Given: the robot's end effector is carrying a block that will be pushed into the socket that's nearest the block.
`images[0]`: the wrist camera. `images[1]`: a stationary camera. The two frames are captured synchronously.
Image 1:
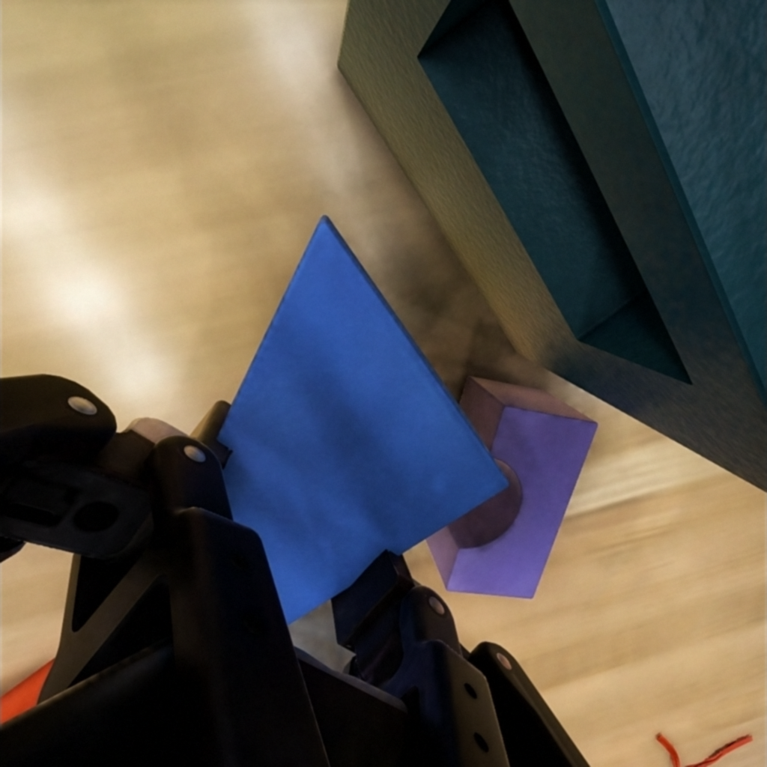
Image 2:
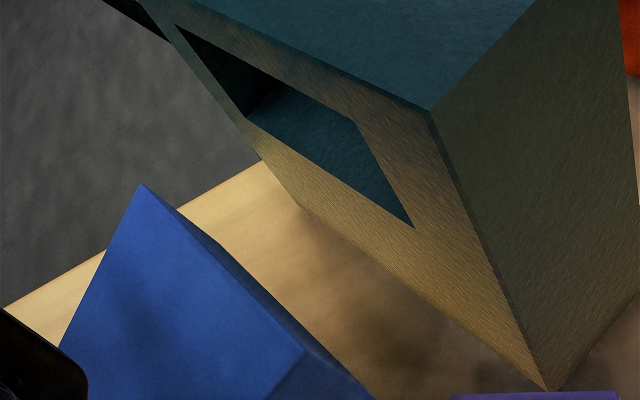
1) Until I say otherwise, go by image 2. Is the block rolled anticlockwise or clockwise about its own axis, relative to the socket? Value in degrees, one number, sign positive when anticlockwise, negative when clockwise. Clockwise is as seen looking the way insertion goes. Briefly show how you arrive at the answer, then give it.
Across its leading end, its midline runs from [182, 214] to [346, 377]
Matched to the socket, that would run from [185, 216] to [344, 376]
So it's rolled about 2° clockwise
Answer: -2
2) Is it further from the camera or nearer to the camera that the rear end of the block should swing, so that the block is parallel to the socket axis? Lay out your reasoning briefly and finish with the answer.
If it were straight, the block would be seen about 90° from end-on
It's seen about 94° from end-on
Its rear end leans 94 - 90 = 4° further from the camera, so its leading end points nearer to the camera
Answer: nearer
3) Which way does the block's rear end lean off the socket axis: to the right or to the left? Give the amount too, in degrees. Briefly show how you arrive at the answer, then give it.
Leading end at [252, 283]
30 mm back along its center line: [170, 376]
If it were straight, that would be at [165, 374]
The difference has a component of 5.6 px to the right
At about 4.11 px/mm, that's 5.6 / 4.11 = 1.4 mm
Its rear end leans asin(1.4 / 30) = 3° that way, so its leading end points to the left
Answer: right, 3°
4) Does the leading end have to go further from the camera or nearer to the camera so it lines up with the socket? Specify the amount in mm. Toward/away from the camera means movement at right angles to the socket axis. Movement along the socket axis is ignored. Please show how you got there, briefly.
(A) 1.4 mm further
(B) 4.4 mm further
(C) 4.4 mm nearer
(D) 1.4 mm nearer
Image 2: leading end at [252, 283], socket at [286, 119]
Image 1: leading end at [416, 345], socket at [546, 211]
Let g be the gap along the axis, d the offset away from image 2's camera, and s the offset to the right in image 2
s ≈ 22.8 mm
In image 2 it looks 34.6 mm out along the axis: 0.98 g + 0.21 d - 0.02 s = 34.6
In image 1 it looks 7.1 mm across the axis (down is positive): -0.87 d + 0.48 s = 7.1
Solving: g = 34.8 mm, d = 4.4 mm
Answer: C
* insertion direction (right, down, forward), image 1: [0.80, -0.60, -0.06]
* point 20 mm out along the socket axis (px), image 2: [229, 175]
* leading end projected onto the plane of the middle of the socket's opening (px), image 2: [347, 185]
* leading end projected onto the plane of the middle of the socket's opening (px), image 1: [530, 259]
